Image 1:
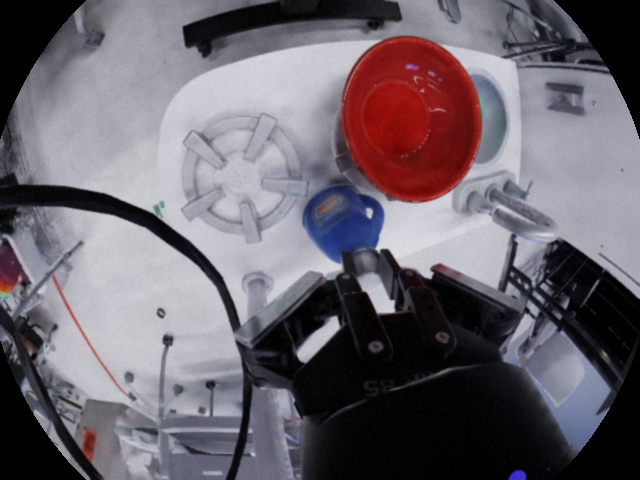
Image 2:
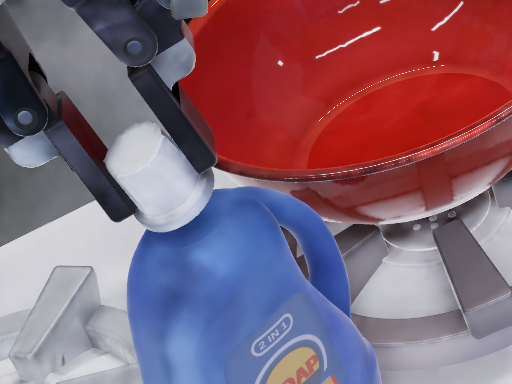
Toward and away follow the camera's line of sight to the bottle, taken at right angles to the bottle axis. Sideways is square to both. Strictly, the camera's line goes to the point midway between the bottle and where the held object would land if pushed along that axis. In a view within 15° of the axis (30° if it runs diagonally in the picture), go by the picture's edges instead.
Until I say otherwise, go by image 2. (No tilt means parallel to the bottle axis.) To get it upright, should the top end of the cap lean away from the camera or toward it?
away
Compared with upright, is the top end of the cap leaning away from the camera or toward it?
toward
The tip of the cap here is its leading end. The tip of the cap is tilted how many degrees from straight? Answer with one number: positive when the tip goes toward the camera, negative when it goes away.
-7.5°
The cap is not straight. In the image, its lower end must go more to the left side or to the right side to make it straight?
left
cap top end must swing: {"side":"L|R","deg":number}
{"side":"R","deg":13.8}
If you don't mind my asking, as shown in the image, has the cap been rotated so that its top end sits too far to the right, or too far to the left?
Its top end sits 13.8° too far to the left.
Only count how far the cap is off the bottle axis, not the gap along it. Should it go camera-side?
No.
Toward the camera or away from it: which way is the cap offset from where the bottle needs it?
Toward
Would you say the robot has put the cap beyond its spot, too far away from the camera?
No
